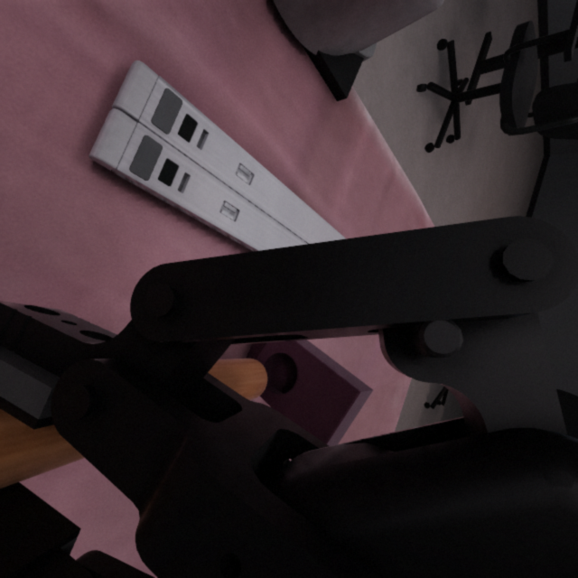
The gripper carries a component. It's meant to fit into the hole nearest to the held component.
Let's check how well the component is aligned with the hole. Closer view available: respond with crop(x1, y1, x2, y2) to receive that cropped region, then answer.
crop(180, 300, 320, 440)
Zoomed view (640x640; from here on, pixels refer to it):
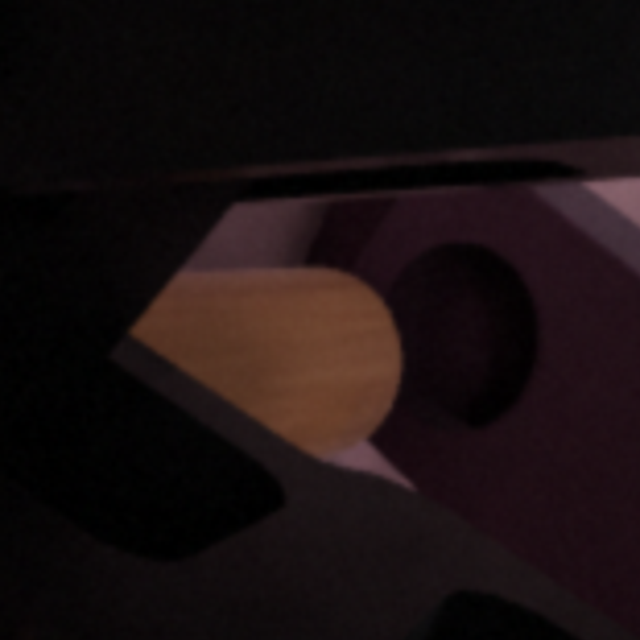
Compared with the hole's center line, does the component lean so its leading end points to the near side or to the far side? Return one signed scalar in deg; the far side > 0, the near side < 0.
12
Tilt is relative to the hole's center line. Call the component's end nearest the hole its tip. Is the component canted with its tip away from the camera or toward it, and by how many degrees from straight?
Tip away from the camera, 12°
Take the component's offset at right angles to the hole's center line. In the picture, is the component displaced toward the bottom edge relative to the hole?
Yes
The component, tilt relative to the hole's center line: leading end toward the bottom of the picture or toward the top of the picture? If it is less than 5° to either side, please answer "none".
none
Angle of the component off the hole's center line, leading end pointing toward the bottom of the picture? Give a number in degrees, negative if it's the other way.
-3
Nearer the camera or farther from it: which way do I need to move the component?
Nearer the camera.
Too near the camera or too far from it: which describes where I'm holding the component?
Too far from it.
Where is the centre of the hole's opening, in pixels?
(455, 335)
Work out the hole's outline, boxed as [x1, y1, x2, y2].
[378, 242, 537, 431]
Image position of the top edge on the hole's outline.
(457, 241)
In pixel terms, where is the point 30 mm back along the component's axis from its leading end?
(229, 373)
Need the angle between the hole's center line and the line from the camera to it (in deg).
29°
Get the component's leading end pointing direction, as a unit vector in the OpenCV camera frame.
[0.27, 0.22, 0.94]
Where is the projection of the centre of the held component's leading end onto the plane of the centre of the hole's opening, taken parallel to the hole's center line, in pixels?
(376, 359)
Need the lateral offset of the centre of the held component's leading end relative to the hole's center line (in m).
0.0149 m
